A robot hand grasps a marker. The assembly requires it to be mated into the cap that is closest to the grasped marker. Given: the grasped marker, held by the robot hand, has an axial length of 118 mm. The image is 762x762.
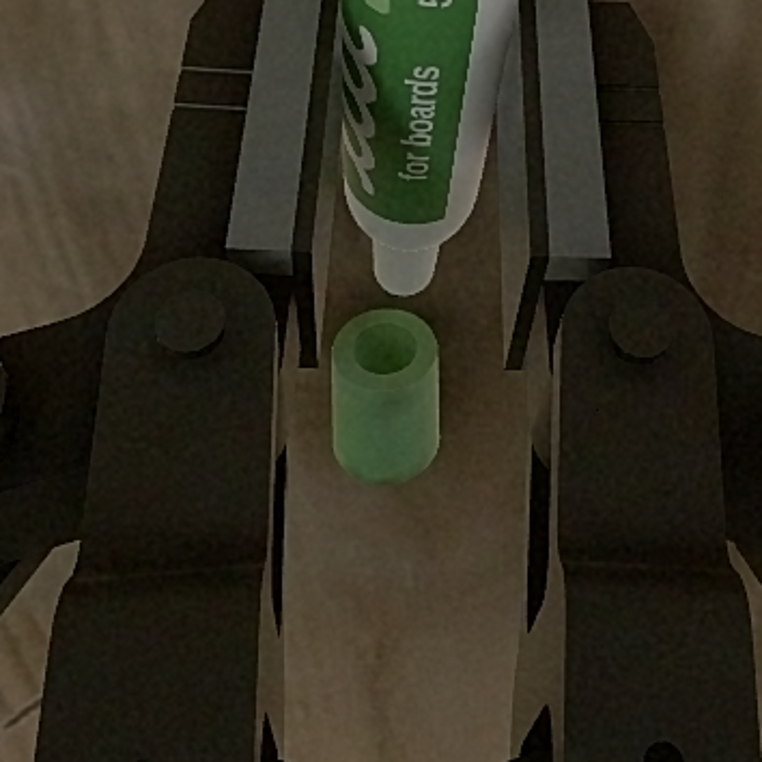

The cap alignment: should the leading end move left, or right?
left

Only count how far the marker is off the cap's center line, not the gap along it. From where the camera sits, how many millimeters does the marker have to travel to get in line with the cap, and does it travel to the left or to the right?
1.7 mm, to the left

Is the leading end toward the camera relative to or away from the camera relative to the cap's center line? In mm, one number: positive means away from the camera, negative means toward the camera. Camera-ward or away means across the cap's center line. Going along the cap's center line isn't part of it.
-3.5

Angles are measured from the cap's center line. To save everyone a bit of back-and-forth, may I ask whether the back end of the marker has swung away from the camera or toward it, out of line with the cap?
Toward

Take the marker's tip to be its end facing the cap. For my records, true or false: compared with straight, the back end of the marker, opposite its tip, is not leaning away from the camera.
True

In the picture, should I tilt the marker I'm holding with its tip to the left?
No

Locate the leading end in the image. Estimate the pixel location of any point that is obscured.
(396, 294)

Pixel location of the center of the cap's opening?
(384, 348)

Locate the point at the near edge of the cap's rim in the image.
(385, 374)

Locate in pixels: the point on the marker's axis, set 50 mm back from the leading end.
(412, 94)

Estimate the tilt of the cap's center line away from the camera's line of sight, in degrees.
39°

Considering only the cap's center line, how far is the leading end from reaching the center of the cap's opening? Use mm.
16.0 mm

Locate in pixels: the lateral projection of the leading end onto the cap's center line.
(383, 275)

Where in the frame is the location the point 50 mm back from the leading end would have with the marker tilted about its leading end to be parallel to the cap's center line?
(393, 2)

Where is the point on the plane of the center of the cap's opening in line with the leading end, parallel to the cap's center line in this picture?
(396, 366)
